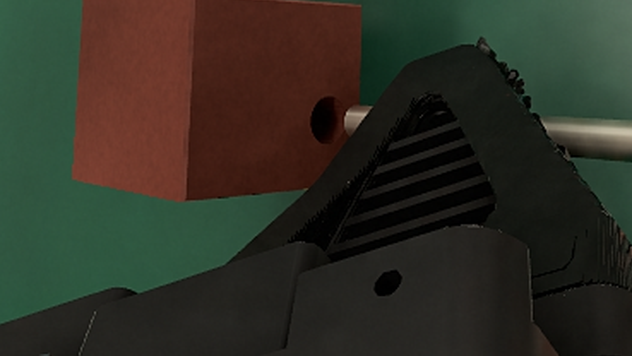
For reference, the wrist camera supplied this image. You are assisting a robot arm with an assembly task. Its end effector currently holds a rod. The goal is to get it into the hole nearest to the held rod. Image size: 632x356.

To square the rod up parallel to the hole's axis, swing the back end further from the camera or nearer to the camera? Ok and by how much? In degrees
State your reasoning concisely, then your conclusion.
If it were straight, the rod would be seen about 44° from end-on
It's seen about 45° from end-on
Its back end leans 45 - 44 = 1° further from the camera, so its leading end points nearer to the camera
Answer: nearer, 1°
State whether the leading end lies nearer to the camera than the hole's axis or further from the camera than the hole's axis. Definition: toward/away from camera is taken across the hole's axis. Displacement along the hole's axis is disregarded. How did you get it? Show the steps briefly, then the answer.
Leading end at [353, 121], hole at [328, 120]
Gap along the axis ≈ 4.8 mm
Pushed straight in, it lands at [335, 119]
Its miss has a component of 6.8 px further from the camera
Scale that way ≈ 3.92 px/mm
Offset = 6.8 / 3.92 = 1.7 mm
Answer: further
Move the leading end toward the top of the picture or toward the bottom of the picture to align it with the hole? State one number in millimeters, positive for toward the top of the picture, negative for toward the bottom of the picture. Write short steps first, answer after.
Leading end at [353, 121], hole at [328, 120]
Gap along the axis ≈ 4.8 mm
Pushed straight in, it lands at [335, 119]
Its miss has a component of 1.0 px toward the top of the picture
Scale that way ≈ 5.46 px/mm
Offset = 1.0 / 5.46 = 0.2 mm
Answer: -0.2
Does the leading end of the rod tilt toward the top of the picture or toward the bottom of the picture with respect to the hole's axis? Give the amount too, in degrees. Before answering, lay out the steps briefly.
Leading end at [353, 121]
50 mm back along its center line: [589, 138]
If it were straight, that would be at [586, 143]
The difference has a component of 5.7 px toward the top of the picture
At about 6.78 px/mm, that's 5.7 / 6.78 = 0.8 mm
Its back end leans asin(0.8 / 50) = 1° that way, so its leading end points toward the bottom of the picture
Answer: down, 1°
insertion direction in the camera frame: [-0.72, 0.06, 0.69]
